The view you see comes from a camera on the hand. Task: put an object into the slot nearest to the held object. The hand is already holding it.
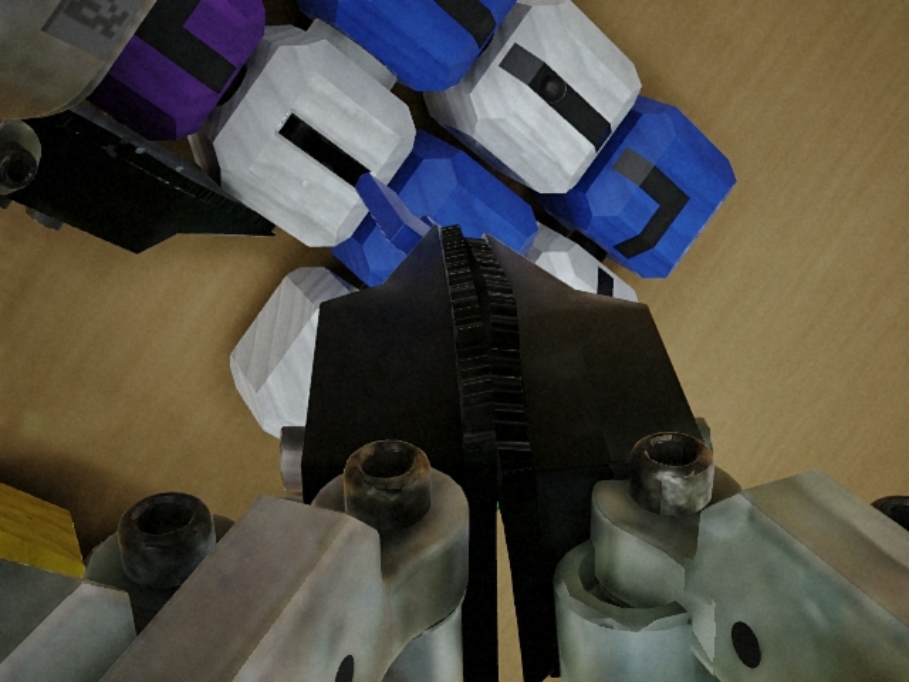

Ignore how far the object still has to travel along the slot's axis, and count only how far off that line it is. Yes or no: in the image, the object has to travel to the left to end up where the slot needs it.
Yes

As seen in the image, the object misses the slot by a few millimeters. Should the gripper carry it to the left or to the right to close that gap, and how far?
To the left, 1 mm

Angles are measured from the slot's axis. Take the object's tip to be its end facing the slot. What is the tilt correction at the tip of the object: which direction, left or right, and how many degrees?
Left, 8°

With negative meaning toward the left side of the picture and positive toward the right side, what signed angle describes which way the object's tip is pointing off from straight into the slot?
+8°

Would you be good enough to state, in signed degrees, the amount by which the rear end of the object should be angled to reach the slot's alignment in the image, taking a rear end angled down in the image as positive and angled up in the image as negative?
-4°

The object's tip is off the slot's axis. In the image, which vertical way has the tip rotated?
Up

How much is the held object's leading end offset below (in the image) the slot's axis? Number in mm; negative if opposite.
1

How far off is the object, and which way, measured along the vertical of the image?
1 mm toward the bottom

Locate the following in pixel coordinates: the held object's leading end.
(398,204)

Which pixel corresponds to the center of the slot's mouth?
(326,153)

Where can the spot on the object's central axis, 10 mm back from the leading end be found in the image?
(417,230)

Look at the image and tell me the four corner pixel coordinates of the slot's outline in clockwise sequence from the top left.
(293,113), (372,171), (358,191), (278,133)

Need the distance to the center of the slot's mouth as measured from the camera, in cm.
17.7 cm

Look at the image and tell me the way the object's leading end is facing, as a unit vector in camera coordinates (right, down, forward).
[-0.29, -0.45, 0.84]

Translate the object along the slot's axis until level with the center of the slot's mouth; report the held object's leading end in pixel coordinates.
(332,159)

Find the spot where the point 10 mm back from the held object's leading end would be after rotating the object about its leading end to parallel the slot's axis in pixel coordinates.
(427,224)

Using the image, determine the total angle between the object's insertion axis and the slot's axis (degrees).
9
